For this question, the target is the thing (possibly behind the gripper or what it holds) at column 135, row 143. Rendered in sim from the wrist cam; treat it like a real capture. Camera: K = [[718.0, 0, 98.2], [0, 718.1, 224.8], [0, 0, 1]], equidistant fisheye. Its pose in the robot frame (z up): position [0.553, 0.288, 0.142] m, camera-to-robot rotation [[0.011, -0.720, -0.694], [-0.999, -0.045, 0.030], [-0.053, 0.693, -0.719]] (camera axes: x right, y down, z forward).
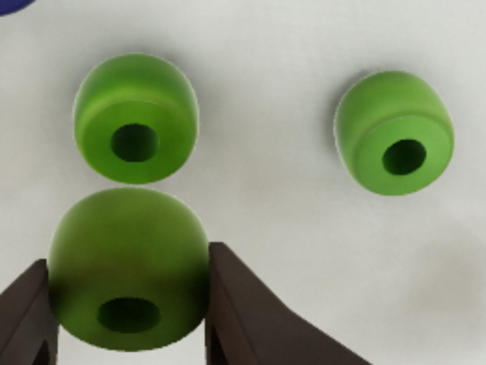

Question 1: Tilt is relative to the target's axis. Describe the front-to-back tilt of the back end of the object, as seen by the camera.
Leaning away from the camera
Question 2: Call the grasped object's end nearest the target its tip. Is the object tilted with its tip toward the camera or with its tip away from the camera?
It's tilted 5° with its tip toward the camera.
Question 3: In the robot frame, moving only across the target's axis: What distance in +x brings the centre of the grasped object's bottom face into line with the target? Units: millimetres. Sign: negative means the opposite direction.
-4.4
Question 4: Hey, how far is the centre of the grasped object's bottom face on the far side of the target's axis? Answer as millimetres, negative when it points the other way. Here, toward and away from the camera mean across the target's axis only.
-4.4
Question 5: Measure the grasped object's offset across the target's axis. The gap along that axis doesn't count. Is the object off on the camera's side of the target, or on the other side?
the camera's side
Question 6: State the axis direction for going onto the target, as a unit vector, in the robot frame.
[0.00, 0.00, -1.00]
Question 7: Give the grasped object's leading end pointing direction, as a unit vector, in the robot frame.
[0.09, 0.01, -1.00]
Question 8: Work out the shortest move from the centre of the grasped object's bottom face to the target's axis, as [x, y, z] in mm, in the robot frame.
[-4.4, -0.6, 0.0]
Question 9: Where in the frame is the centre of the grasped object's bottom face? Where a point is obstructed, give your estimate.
(130,230)
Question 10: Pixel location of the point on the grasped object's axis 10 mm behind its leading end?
(129,275)
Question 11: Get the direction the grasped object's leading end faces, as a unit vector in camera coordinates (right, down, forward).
[0.04, -0.75, 0.66]
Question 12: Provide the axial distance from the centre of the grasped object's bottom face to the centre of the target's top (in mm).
31.4
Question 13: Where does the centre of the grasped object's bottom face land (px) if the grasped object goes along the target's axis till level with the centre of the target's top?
(133,127)
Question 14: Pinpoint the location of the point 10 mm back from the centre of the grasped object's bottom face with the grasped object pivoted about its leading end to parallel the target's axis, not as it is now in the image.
(129,271)
